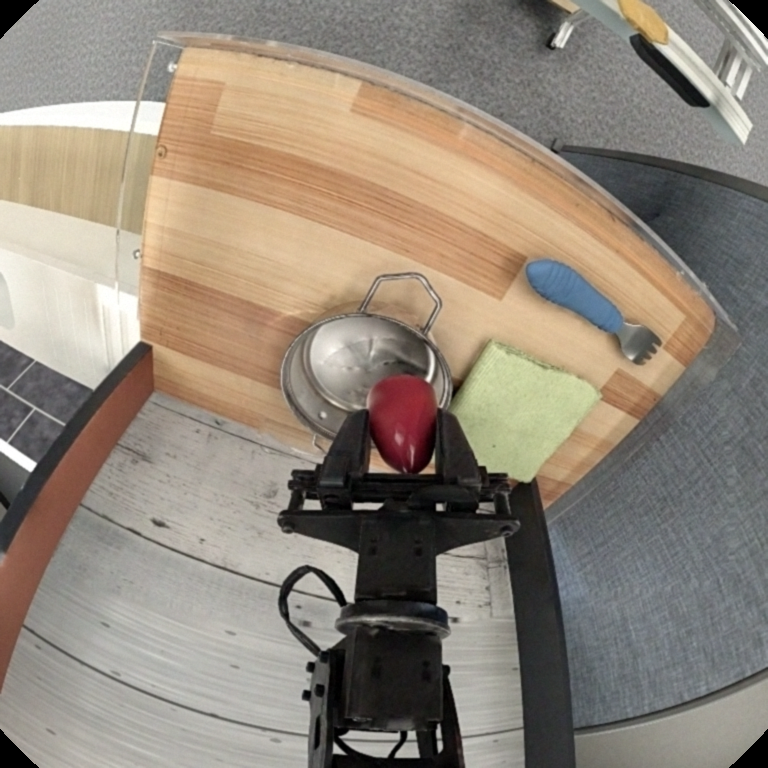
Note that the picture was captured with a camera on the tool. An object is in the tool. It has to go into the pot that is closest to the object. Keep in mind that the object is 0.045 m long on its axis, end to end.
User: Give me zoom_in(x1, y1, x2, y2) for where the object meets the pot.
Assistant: zoom_in(220, 240, 660, 680)
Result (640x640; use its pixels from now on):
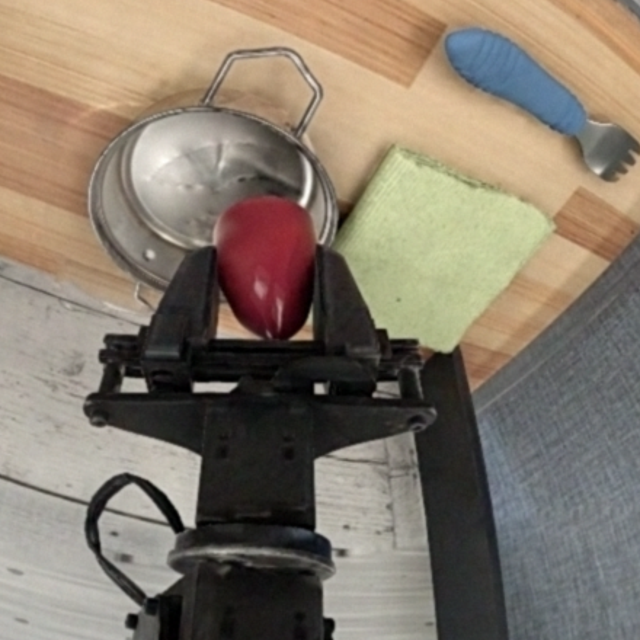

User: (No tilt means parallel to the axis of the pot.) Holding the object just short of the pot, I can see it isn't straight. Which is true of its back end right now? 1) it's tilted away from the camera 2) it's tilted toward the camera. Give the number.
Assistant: 1

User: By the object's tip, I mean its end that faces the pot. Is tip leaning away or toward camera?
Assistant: toward

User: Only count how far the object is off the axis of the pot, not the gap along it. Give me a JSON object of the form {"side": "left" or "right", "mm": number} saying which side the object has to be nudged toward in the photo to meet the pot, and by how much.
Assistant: {"side": "left", "mm": 21}

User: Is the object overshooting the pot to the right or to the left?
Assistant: right

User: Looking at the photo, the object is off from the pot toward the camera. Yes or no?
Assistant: No

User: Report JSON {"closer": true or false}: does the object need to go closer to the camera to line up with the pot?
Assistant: {"closer": true}
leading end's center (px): (265, 236)
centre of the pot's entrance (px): (211, 220)
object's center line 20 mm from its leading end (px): (265, 275)
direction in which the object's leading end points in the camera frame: [0.05, -0.67, 0.74]
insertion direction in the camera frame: [0.05, -0.61, 0.79]
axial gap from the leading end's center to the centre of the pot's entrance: 2 mm
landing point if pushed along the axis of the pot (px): (265, 232)
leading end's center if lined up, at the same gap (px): (211, 224)
